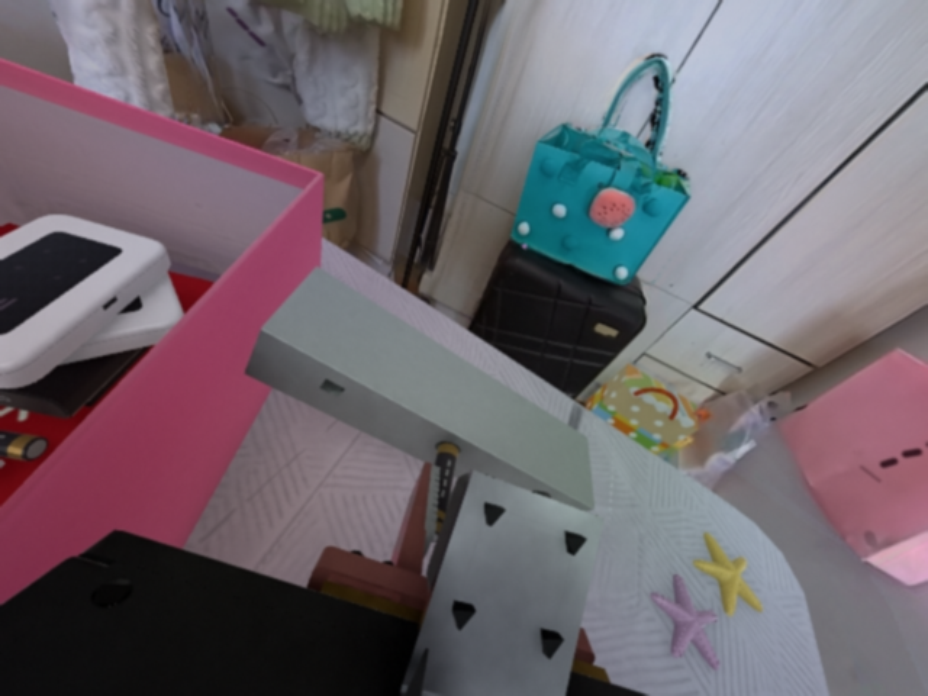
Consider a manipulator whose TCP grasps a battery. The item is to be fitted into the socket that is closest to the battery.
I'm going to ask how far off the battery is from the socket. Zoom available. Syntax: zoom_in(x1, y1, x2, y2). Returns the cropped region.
zoom_in(350, 400, 500, 550)
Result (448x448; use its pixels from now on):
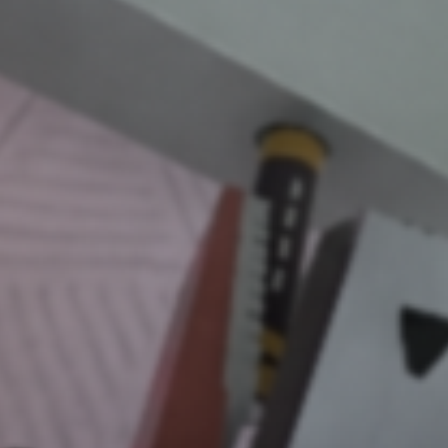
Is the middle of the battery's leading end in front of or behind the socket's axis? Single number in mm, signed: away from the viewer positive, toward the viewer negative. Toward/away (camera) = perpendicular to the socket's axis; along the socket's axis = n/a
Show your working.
Leading end at (295, 142), socket at (292, 144)
Gap along the axis ≈ 2.2 mm
Pushed straight in, it lands at (297, 131)
Its miss has a component of 14.6 px toward the viewer
Scale that way ≈ 2.9 px/mm
Offset = 14.6 / 2.9 = 5.0 mm
Answer: -5.0
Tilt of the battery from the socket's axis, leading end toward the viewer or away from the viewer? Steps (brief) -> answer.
Leading end at (295, 142)
20 mm back along its center line: (271, 251)
If it were straight, that would be at (270, 258)
The difference has a component of 6.2 px toward the viewer
At about 2.7 px/mm, that's 6.2 / 2.7 = 2.3 mm
Its back end leans asin(2.3 / 20) = 7° that way, so its leading end points away from the viewer
Answer: Away
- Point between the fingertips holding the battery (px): (272, 266)
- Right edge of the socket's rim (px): (330, 153)
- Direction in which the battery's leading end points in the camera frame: [0.15, -0.61, 0.78]
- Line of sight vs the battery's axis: 55 deg
